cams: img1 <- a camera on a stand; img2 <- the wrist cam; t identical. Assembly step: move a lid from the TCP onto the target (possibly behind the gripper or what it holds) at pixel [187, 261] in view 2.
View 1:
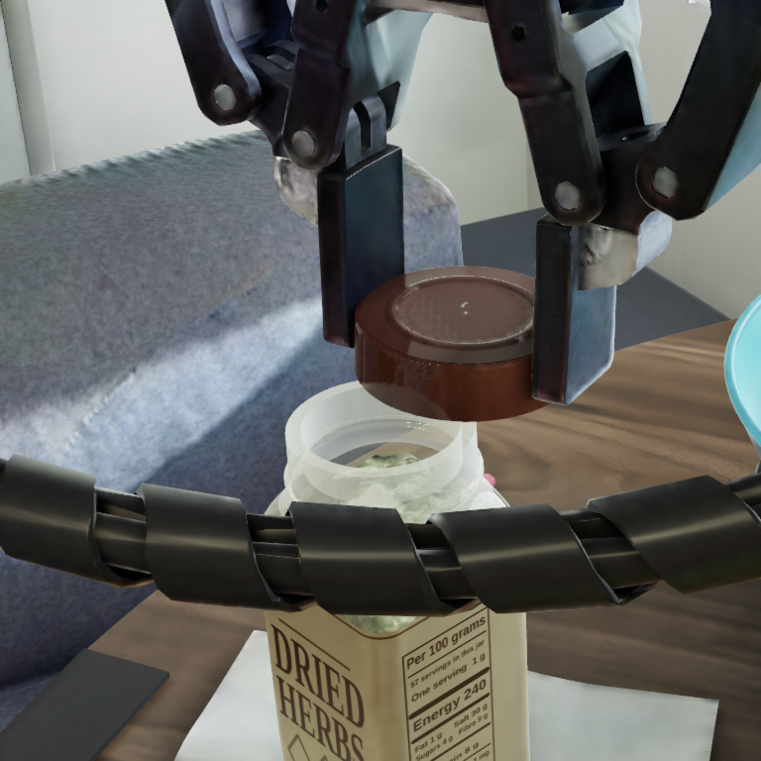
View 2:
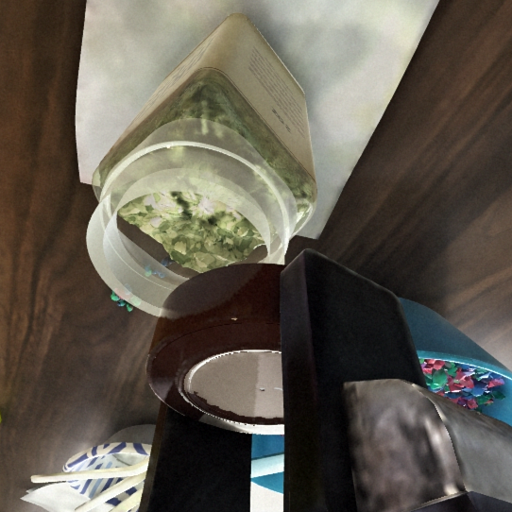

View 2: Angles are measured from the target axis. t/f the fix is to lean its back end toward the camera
true
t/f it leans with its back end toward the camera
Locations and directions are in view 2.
false
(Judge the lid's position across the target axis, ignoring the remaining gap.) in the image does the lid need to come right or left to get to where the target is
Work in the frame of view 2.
left
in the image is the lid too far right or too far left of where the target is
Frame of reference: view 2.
too far right
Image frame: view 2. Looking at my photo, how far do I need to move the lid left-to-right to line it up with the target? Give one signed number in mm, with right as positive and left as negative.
-18 mm
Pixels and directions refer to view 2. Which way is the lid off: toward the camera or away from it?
Away from the camera, 15 mm.
